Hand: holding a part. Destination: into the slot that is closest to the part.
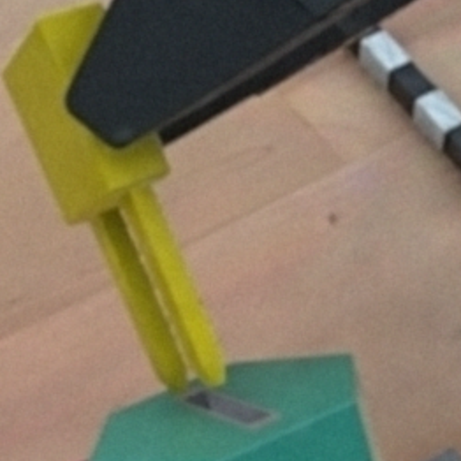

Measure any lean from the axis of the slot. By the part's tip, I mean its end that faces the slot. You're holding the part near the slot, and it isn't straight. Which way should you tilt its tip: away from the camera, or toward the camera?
away

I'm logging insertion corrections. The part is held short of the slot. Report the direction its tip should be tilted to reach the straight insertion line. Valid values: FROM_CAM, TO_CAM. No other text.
FROM_CAM

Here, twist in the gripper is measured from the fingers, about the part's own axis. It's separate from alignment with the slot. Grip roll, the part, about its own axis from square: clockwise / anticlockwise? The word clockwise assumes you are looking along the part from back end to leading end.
Anticlockwise

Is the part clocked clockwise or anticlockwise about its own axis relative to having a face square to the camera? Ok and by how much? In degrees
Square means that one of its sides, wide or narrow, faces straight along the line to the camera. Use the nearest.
Anticlockwise, 18°

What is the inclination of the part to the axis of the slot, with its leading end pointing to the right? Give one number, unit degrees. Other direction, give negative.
+5

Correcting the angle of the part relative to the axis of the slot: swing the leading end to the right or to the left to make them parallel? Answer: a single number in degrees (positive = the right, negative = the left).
-5

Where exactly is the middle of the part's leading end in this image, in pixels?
(198, 389)

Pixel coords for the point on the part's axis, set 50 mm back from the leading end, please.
(75, 102)

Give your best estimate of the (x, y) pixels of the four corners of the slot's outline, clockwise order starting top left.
(180, 399), (204, 389), (272, 414), (247, 425)

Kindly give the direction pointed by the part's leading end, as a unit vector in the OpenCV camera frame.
[0.36, 0.91, 0.19]

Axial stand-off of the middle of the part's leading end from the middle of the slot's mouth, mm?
4 mm

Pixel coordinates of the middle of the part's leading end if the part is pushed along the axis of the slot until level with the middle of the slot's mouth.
(205, 412)

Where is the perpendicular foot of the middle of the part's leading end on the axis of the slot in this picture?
(217, 383)
